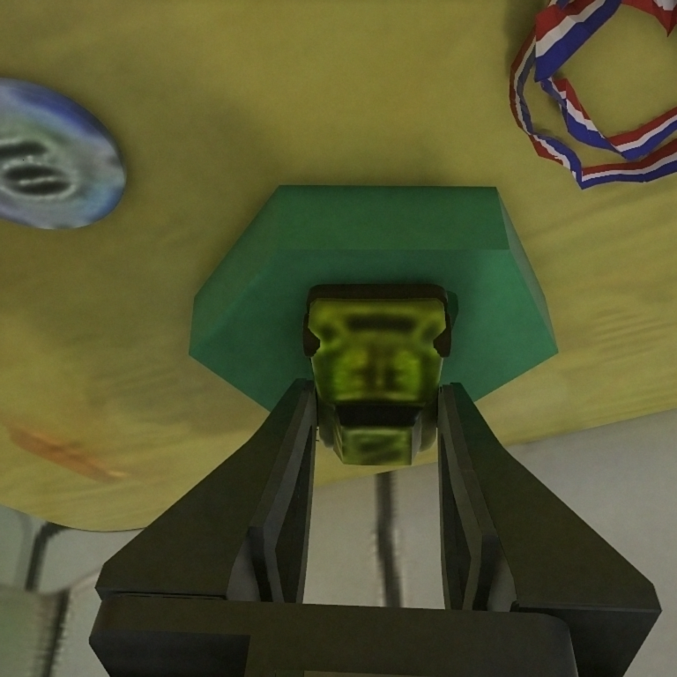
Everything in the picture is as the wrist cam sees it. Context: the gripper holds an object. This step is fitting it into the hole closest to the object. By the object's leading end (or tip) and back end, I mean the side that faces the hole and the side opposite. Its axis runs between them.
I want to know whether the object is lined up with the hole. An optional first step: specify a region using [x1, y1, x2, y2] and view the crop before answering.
[270, 190, 550, 470]
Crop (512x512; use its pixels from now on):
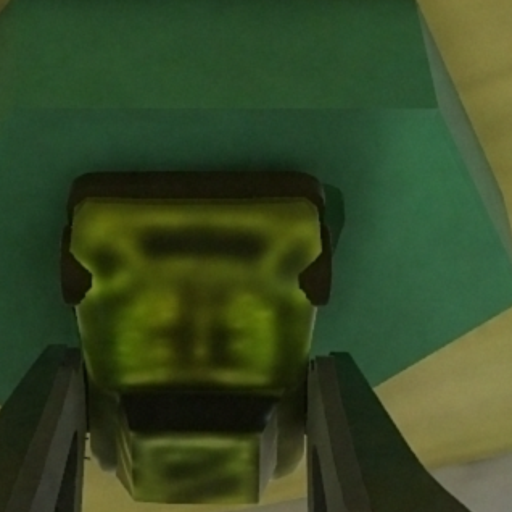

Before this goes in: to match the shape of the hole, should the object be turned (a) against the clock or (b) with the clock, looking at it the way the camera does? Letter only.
b

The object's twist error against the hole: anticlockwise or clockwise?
The twist error is anticlockwise.

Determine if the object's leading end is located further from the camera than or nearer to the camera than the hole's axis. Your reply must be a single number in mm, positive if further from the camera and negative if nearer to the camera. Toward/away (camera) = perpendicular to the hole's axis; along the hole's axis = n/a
-6.3

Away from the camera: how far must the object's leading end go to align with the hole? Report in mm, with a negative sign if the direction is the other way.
+6.3

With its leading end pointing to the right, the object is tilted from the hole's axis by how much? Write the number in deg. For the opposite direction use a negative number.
+4

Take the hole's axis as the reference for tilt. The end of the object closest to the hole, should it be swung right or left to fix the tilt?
It should be swung left.

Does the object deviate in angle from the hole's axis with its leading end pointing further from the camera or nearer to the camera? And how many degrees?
Further, 8°

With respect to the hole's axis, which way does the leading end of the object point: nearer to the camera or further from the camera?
Further

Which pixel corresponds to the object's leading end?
(196, 307)

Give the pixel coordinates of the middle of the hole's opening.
(195, 302)

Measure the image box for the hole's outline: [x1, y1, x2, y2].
[70, 182, 358, 394]

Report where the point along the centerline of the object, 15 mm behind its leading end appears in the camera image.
(195, 394)

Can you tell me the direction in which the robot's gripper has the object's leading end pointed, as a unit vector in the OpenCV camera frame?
[0.05, -0.77, 0.64]

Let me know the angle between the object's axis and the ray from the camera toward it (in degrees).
52°

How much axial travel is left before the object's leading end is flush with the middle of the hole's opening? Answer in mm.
4.5 mm

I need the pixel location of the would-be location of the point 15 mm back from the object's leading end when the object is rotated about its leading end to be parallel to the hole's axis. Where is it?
(203, 402)

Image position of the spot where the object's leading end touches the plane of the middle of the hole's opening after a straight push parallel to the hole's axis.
(194, 280)
